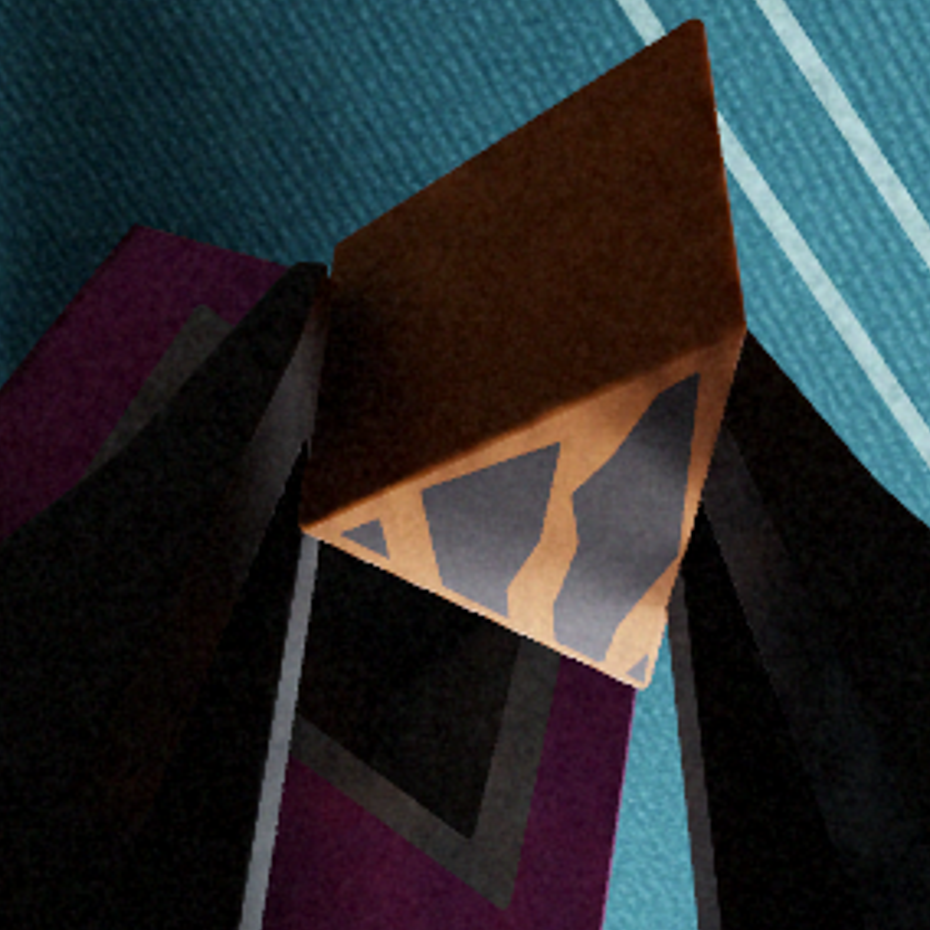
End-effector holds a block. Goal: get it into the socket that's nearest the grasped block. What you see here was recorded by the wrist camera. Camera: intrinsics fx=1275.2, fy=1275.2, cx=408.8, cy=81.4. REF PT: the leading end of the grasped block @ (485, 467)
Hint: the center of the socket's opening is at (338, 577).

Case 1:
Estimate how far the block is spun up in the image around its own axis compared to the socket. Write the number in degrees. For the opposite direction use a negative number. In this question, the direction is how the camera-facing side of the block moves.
-19.7
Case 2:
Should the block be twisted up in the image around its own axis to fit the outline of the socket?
Yes
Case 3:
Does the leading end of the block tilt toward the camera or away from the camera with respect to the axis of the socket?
Toward
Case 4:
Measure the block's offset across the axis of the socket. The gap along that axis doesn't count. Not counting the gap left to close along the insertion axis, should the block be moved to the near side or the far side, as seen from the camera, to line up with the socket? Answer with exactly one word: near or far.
near
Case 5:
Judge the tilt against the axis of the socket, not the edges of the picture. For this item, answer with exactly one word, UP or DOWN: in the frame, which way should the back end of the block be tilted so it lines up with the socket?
UP
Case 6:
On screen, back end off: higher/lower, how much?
Lower, 10.5°
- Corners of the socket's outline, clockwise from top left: (225, 350), (533, 589), (472, 843), (94, 562)
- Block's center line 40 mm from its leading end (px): (872, 299)
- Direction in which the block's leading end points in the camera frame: [-0.69, 0.48, 0.55]
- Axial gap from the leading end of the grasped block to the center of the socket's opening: 19.9 mm
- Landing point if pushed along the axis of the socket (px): (364, 559)
